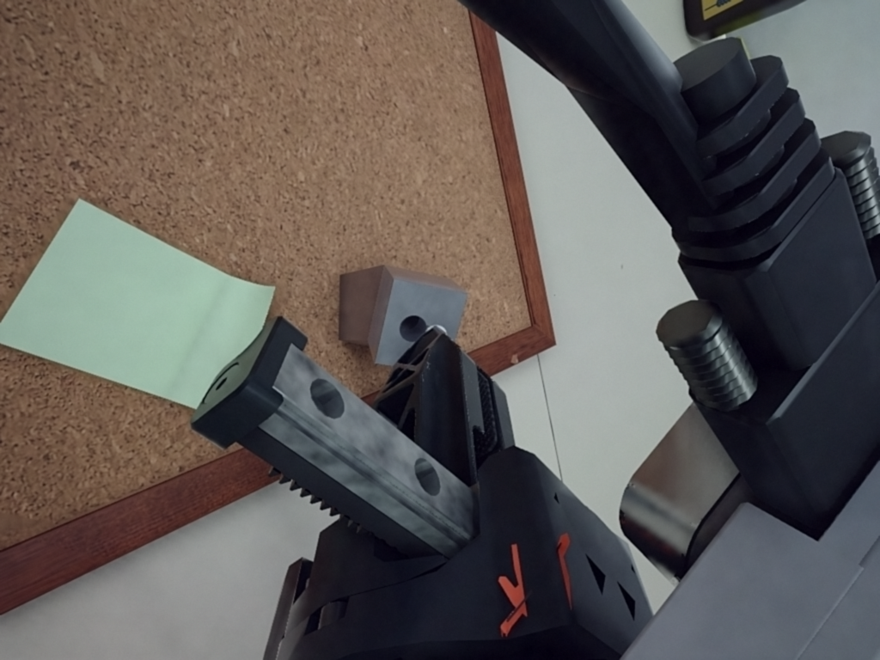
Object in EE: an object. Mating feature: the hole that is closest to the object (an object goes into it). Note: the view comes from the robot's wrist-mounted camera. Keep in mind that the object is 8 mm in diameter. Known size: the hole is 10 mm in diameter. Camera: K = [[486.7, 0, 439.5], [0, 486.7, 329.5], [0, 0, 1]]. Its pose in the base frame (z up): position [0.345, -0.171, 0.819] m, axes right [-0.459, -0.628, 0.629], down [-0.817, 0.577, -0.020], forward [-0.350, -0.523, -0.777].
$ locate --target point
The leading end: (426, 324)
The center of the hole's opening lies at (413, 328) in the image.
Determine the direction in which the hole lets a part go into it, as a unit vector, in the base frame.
[0.03, -0.52, -0.86]

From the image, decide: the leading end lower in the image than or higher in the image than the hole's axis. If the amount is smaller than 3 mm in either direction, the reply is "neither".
neither

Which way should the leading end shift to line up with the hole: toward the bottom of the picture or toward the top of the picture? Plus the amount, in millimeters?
Down, 1.1 mm

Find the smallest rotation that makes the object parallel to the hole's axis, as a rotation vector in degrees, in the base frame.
[-1, 3, -2]
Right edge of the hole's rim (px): (426, 327)
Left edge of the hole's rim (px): (399, 329)
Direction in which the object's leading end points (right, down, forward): [-0.27, -0.34, 0.90]
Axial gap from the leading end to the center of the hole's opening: 0.0 mm
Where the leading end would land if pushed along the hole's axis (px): (426, 324)
